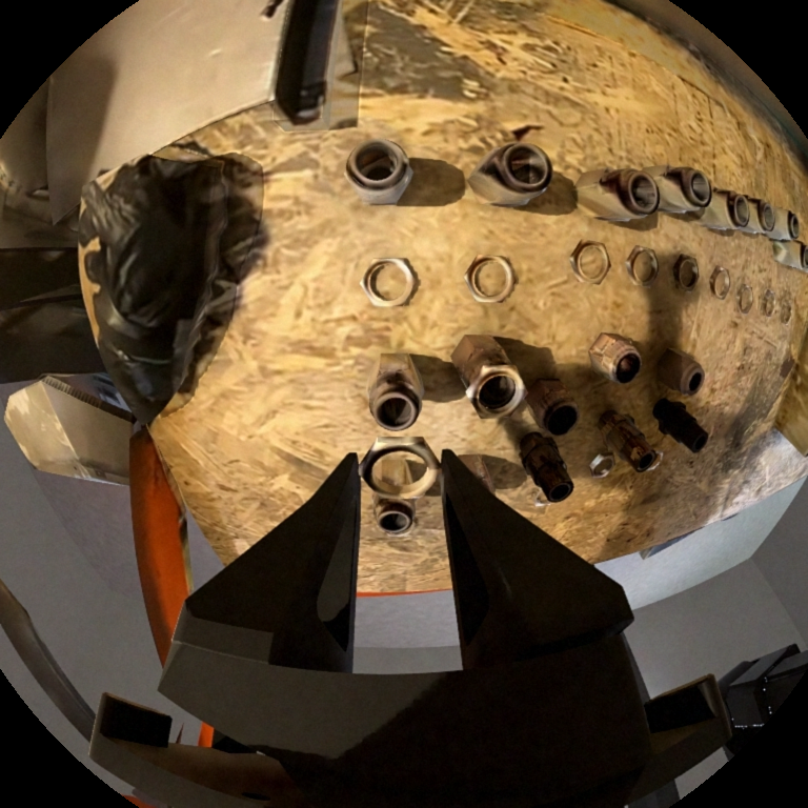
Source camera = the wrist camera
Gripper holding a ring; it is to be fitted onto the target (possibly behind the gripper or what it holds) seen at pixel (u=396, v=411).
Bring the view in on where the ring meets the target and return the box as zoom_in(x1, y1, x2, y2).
zoom_in(320, 350, 510, 540)
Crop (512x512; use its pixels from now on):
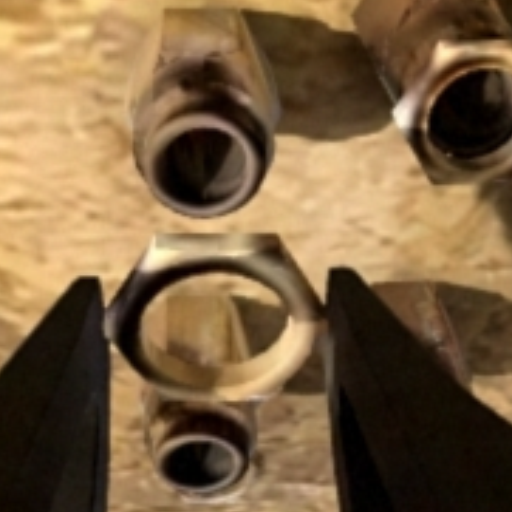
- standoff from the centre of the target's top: 41.7 mm
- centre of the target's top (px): (204, 165)
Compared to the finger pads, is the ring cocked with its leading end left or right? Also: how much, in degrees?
0 degrees
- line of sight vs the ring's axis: 41 degrees
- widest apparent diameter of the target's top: 125 px
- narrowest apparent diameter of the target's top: 109 px
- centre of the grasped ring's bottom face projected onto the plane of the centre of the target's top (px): (207, 155)
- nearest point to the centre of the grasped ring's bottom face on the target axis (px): (212, 324)
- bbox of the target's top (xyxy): [141, 108, 267, 219]
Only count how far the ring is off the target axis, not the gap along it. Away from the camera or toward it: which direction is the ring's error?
Toward the camera.
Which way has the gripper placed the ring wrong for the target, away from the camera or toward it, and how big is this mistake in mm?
Toward the camera, 1.9 mm.
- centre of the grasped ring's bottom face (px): (215, 313)
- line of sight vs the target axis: 29 degrees
